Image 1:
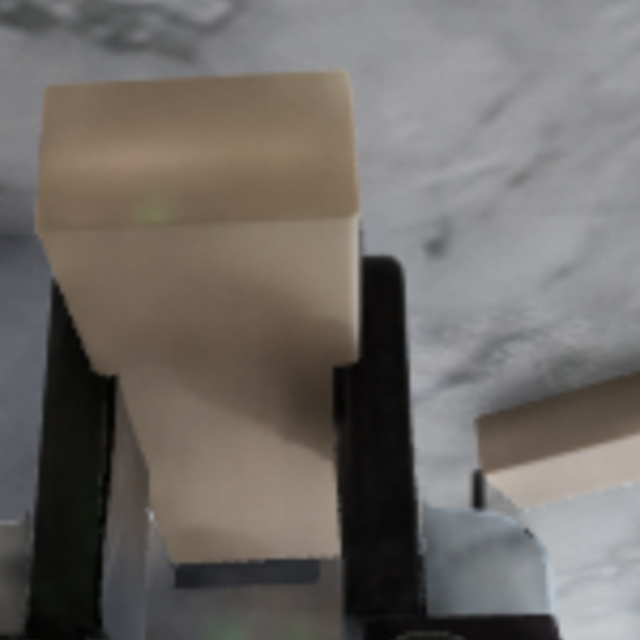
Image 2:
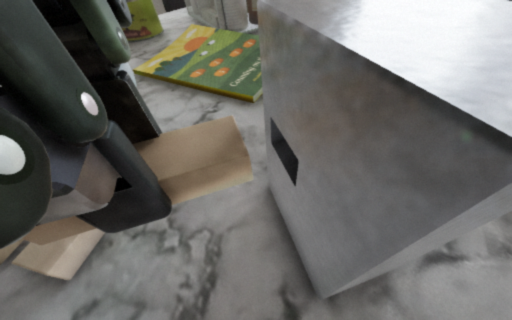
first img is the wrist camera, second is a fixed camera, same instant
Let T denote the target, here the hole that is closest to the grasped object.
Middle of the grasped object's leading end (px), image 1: (263, 511)
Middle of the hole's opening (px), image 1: (228, 536)
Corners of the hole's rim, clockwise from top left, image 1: (141, 491), (316, 483), (319, 583), (138, 590)
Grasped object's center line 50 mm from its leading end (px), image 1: (227, 314)
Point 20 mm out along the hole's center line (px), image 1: (213, 482)
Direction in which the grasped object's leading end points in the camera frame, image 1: [0.02, 0.41, 0.91]
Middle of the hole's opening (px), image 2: (282, 150)
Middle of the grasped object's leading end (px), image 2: (243, 146)
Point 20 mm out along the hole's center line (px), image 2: (234, 164)
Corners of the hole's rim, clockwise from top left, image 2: (270, 115), (298, 160), (295, 187), (271, 143)
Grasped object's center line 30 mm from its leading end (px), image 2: (167, 167)
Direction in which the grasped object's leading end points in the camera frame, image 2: [0.95, -0.28, 0.13]
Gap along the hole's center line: 14 mm
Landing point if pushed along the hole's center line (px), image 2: (276, 136)
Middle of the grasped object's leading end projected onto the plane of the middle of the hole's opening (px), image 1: (270, 548)

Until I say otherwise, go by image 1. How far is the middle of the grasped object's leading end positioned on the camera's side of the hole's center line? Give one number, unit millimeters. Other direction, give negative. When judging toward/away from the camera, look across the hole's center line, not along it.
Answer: +3

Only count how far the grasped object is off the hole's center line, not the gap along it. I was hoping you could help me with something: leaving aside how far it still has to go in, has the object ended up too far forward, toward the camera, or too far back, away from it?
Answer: forward

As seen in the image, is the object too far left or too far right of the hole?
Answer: Too far right

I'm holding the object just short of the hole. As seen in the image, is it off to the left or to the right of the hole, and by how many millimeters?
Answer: To the right, 6 mm

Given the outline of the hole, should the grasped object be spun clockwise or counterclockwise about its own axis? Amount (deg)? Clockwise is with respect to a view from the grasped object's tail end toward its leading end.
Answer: Clockwise, 1°
